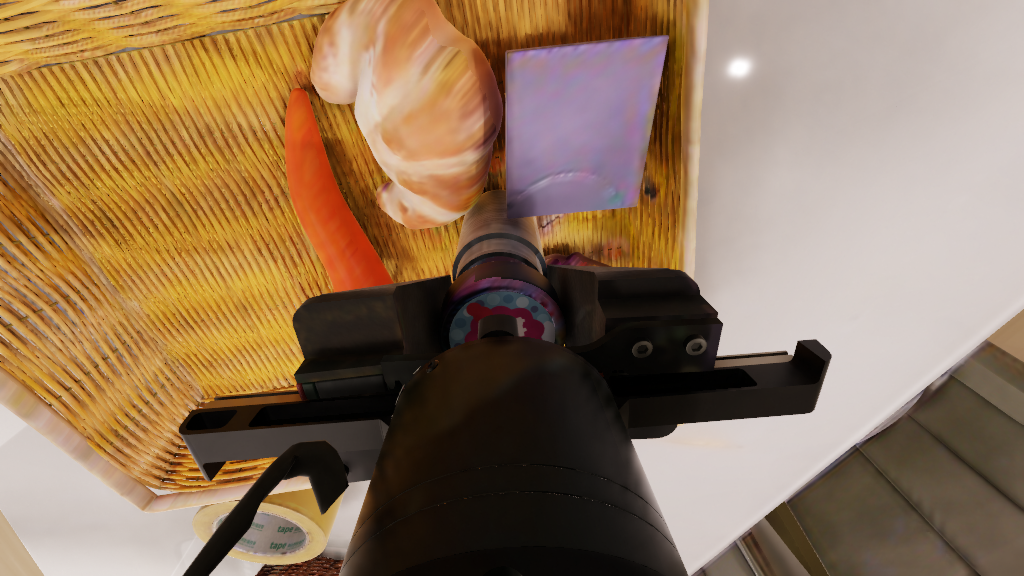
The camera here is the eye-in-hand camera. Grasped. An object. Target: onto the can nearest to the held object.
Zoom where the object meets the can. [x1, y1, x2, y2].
[410, 220, 580, 390]
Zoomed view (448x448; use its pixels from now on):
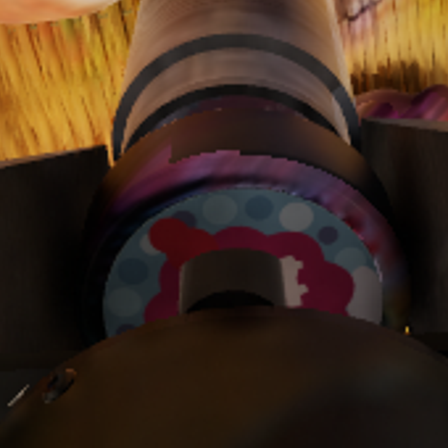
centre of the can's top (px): (236, 191)
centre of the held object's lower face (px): (240, 250)
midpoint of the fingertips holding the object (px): (235, 147)

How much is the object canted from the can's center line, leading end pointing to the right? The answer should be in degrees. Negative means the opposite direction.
-1

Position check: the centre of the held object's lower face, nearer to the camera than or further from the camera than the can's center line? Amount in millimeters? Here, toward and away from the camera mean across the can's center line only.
3.1 mm further

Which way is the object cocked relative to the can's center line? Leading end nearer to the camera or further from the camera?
further

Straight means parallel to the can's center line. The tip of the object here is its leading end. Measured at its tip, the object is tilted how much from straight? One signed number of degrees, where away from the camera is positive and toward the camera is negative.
+5°
